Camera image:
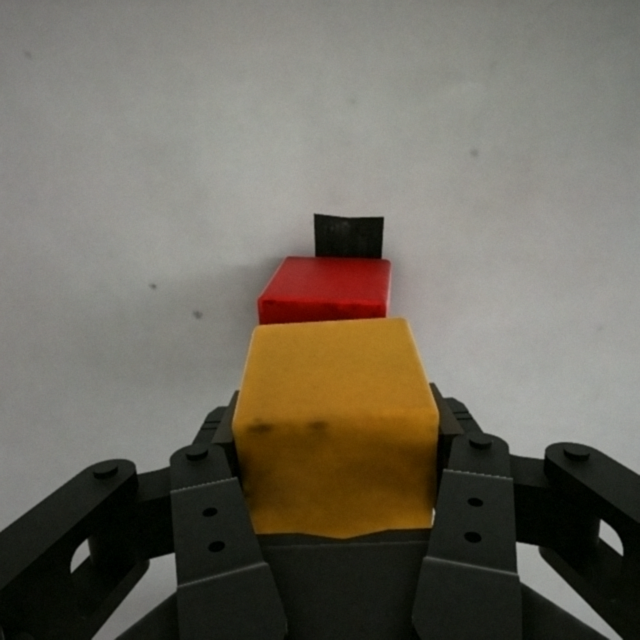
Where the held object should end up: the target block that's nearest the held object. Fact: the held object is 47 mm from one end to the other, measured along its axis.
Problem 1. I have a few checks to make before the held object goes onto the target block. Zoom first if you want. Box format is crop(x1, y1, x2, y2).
crop(180, 210, 520, 550)
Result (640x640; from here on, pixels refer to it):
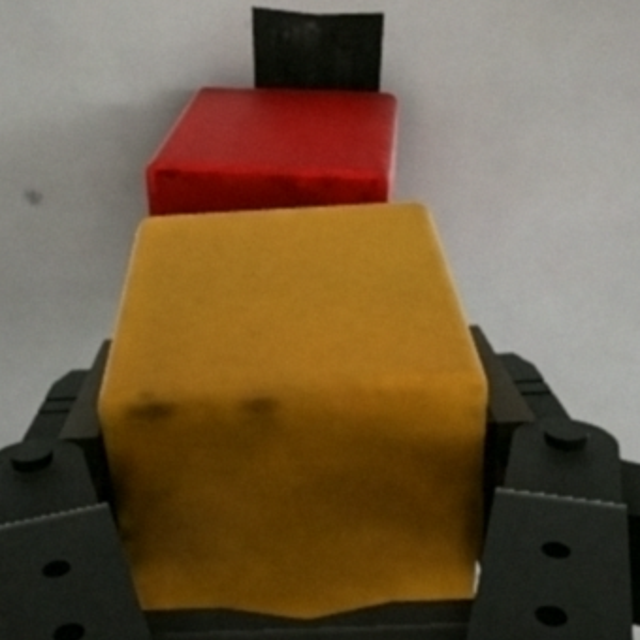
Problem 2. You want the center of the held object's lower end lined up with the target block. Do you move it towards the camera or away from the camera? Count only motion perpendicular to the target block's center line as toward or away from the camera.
away
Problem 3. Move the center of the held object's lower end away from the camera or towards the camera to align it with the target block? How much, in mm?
away, 7 mm
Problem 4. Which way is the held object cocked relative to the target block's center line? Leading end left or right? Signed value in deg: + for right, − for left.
-10
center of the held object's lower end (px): (289, 323)
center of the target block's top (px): (265, 281)
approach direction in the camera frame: [0.16, -0.45, 0.88]
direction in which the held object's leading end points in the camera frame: [-0.01, -0.47, 0.88]
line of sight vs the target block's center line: 33 degrees
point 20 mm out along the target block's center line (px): (247, 339)
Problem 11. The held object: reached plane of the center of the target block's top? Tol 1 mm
no
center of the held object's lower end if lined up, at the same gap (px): (245, 344)
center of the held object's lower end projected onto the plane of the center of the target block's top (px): (304, 261)
